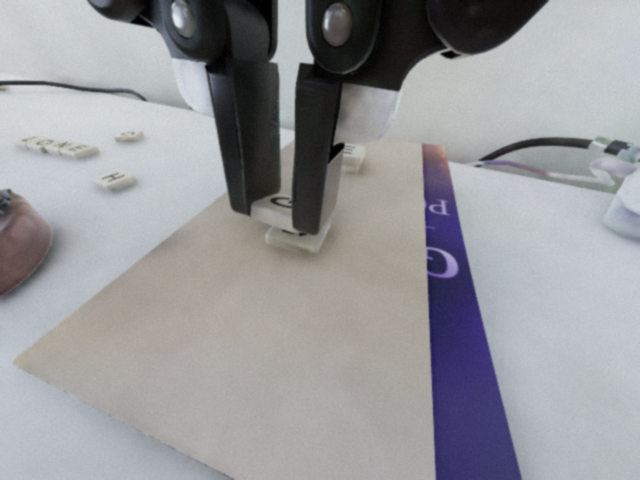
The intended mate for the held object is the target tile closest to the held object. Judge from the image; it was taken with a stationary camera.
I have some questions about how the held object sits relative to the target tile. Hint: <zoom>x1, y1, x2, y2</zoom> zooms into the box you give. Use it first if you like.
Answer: <zoom>210, 130, 380, 300</zoom>
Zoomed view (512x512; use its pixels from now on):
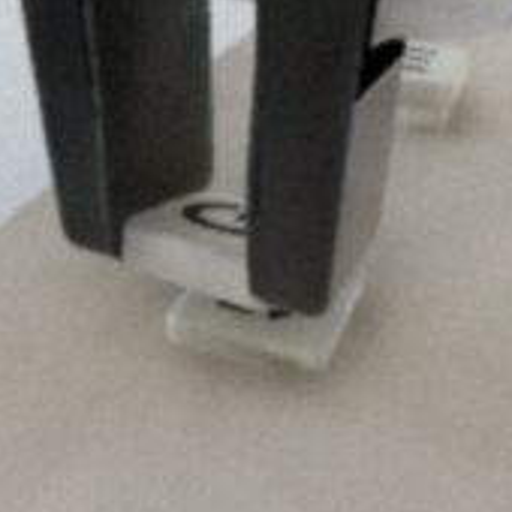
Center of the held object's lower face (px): [228, 263]
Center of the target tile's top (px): [269, 287]
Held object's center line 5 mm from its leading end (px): [233, 220]
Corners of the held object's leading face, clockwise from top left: [101, 258], [207, 225], [340, 267], [258, 314]
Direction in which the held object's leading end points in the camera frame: [-0.17, 0.90, 0.41]
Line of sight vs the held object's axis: 70 degrees
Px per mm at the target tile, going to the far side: 5.1
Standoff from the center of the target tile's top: 5.9 mm
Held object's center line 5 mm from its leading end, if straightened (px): [225, 225]
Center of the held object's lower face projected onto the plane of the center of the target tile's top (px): [231, 303]
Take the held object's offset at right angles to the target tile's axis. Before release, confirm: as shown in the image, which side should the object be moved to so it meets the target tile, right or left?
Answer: Right
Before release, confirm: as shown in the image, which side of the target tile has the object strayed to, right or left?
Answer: Left
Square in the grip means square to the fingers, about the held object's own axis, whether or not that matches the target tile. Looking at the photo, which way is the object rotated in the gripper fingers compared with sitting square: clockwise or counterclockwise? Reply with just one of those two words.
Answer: clockwise
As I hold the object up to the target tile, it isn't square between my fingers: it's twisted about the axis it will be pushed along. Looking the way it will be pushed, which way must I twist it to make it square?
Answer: Counterclockwise
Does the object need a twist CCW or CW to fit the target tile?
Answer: It needs an 8° twist CCW.
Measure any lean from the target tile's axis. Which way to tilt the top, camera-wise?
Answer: Toward the camera.
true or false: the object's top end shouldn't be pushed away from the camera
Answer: true
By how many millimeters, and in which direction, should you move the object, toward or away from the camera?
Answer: 2.7 mm away from the camera
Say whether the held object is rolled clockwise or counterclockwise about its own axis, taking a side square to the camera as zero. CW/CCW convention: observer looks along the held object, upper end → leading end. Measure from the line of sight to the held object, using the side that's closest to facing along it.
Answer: Clockwise
